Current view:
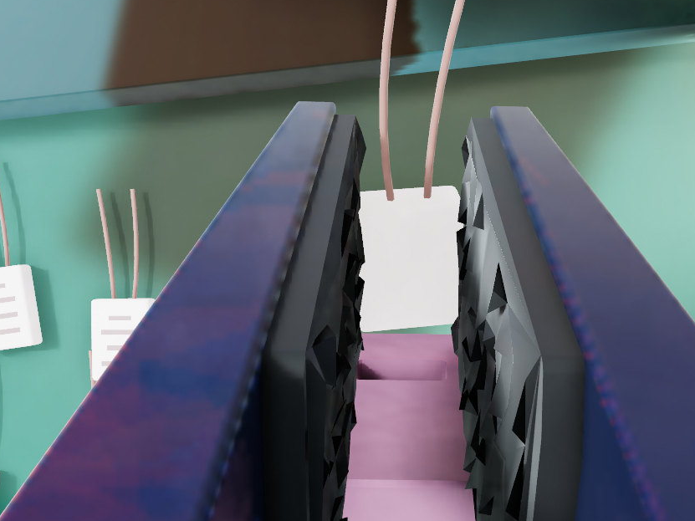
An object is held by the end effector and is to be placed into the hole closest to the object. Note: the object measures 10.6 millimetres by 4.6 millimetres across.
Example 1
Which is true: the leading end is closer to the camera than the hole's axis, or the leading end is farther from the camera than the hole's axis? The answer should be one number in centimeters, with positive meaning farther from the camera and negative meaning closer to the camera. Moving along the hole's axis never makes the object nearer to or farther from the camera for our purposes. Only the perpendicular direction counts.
-1.28
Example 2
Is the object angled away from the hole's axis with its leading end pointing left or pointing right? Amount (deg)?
left, 0.8 degrees
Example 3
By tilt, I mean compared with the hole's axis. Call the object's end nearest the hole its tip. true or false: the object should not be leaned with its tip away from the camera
true
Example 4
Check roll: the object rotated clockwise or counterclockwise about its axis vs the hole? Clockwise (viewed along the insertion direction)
counterclockwise
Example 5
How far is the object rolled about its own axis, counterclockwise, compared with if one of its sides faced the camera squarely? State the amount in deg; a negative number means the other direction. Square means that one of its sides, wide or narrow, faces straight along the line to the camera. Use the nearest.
+11.0
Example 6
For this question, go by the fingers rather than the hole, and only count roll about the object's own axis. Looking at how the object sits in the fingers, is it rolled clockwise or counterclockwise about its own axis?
counterclockwise
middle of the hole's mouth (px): [401, 369]
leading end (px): [406, 317]
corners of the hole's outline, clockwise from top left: [357, 359], [446, 360], [447, 380], [354, 379]
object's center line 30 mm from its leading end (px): [411, 43]
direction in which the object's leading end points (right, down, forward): [-0.02, 0.83, 0.56]
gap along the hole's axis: 1.31 cm
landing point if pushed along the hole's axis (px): [405, 423]
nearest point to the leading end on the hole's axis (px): [401, 272]
